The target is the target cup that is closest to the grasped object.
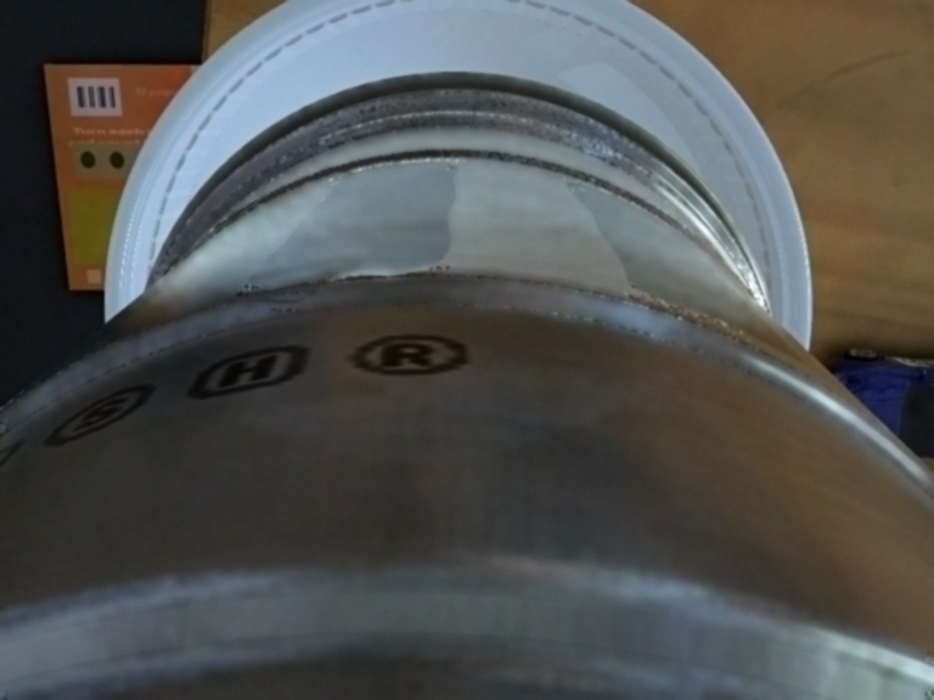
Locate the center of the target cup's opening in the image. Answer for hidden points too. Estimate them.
(457, 337)
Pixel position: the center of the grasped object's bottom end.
(456, 406)
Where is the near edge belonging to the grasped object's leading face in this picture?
(478, 72)
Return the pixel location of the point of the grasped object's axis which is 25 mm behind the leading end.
(452, 472)
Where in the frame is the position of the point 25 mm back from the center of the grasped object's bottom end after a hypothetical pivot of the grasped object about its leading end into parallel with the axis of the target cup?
(452, 471)
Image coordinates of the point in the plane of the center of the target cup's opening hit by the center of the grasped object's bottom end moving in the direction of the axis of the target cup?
(458, 373)
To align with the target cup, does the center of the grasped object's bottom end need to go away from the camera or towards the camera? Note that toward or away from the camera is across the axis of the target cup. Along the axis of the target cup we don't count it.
towards
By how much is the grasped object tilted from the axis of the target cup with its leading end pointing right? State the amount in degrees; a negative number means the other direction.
-0.2
